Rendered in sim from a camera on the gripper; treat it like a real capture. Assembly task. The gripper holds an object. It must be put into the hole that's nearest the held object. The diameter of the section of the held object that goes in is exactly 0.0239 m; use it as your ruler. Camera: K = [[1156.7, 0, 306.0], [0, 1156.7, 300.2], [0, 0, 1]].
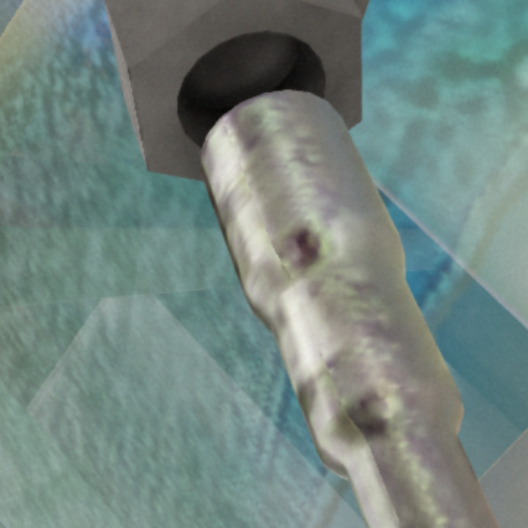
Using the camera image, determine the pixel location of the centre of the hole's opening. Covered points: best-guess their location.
(252, 97)

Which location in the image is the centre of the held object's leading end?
(272, 148)

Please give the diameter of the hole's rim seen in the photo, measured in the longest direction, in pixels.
153

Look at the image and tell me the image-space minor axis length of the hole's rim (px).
117

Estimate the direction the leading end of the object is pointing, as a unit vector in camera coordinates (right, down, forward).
[-0.29, -0.73, 0.62]

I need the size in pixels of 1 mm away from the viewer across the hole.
4.7

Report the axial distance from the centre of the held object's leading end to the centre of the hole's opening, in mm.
11.1

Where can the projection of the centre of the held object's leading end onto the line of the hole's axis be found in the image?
(271, 139)

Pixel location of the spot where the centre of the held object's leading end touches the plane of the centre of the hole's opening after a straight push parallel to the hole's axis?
(253, 105)

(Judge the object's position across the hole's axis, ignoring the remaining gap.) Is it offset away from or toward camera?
Away

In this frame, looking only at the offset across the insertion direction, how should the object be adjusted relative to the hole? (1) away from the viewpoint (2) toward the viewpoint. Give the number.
2
